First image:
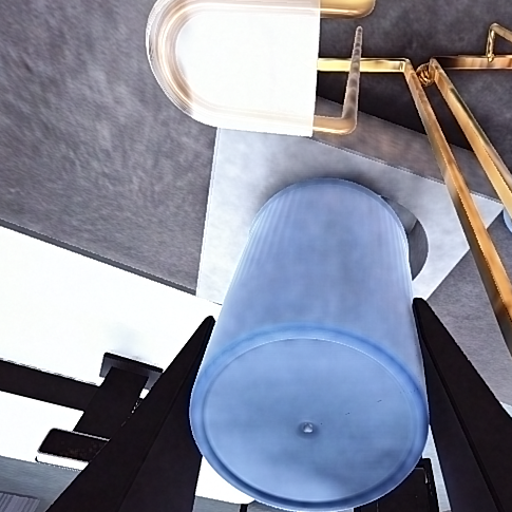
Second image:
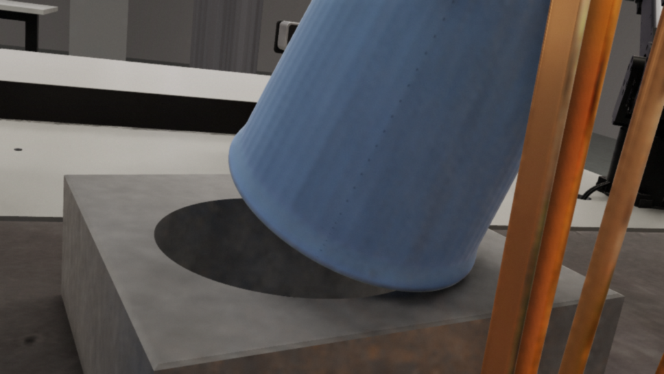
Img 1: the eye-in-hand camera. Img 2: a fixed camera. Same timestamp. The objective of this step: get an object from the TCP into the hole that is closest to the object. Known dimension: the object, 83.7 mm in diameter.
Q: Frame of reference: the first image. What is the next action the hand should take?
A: Tilt the object's tail end 23° further from the camera, pivoting on its leading end. Move the object 13.3 mm to the right and 11.5 mm further from the camera. Then guide it straight in.
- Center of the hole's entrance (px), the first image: [351, 254]
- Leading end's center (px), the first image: [326, 258]
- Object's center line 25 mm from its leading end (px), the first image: [324, 279]
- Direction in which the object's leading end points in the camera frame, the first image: [0.04, -0.32, 0.95]
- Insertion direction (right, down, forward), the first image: [0.07, -0.66, 0.75]
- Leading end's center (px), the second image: [355, 195]
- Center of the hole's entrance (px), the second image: [294, 238]
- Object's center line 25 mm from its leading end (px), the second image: [390, 129]
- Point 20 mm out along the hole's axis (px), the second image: [301, 178]
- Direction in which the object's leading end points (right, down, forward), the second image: [-0.39, 0.78, 0.49]
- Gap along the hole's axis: 16.3 mm
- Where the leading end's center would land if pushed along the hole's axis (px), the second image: [348, 243]
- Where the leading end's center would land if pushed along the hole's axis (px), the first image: [328, 238]
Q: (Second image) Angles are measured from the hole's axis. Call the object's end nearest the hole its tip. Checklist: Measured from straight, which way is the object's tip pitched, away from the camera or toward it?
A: The tip is pitched 16° away from the camera.
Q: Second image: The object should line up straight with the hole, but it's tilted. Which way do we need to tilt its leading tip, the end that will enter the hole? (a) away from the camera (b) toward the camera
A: b
